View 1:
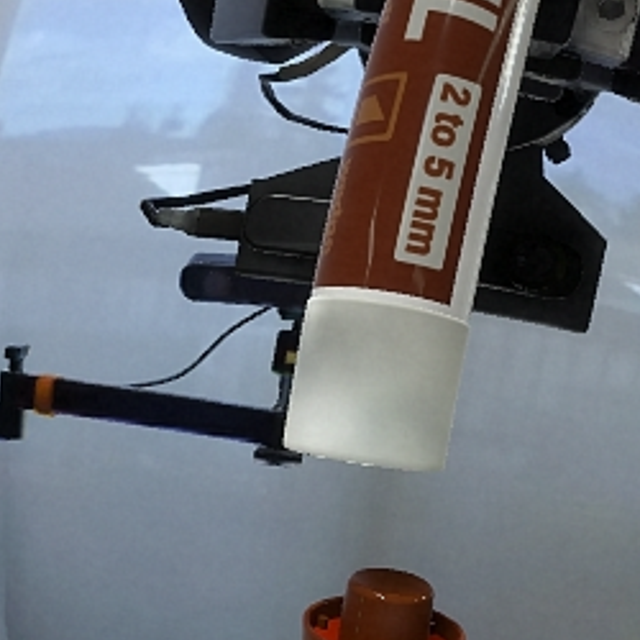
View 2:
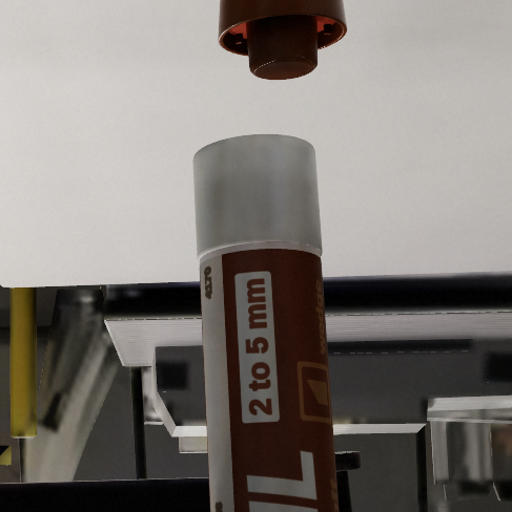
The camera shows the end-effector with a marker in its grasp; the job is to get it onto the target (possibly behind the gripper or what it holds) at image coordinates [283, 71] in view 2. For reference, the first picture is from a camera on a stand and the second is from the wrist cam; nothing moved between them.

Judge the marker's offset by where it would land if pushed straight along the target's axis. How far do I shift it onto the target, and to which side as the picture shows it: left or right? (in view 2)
4.9 mm to the right
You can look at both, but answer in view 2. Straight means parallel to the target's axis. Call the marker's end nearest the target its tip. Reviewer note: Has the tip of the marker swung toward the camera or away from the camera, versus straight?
The tip has swung 5° away from the camera.
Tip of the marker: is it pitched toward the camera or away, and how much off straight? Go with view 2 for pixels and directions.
Away, 5°
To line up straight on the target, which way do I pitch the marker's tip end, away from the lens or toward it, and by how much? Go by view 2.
Toward the lens, 5°
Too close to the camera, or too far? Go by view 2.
Too close.
